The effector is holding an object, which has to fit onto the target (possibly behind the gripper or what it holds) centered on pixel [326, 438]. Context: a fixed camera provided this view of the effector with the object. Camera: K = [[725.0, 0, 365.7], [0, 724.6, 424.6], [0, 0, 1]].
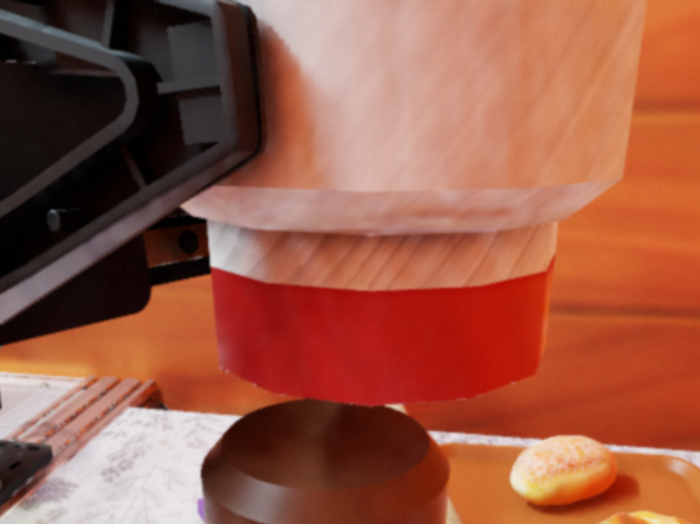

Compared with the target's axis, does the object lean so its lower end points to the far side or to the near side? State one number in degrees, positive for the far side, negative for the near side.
-1
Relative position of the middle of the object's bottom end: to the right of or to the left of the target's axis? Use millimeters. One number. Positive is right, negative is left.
+9
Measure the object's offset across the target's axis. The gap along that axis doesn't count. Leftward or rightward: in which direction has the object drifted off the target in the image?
Rightward
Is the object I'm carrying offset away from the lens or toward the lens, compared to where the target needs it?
It's offset away from the lens.
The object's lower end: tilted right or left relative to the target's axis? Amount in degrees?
1° right
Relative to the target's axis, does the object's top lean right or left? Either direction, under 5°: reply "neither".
neither
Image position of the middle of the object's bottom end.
(379, 345)
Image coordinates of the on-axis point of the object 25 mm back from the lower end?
(380, 198)
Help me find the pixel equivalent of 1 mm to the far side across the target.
2.4
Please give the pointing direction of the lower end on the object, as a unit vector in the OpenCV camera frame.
[0.00, 0.92, 0.40]
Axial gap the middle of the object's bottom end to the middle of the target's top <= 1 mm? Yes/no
no
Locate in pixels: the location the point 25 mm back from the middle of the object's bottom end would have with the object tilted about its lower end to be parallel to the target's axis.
(382, 198)
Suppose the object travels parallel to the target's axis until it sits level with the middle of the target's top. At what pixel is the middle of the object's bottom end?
(377, 432)
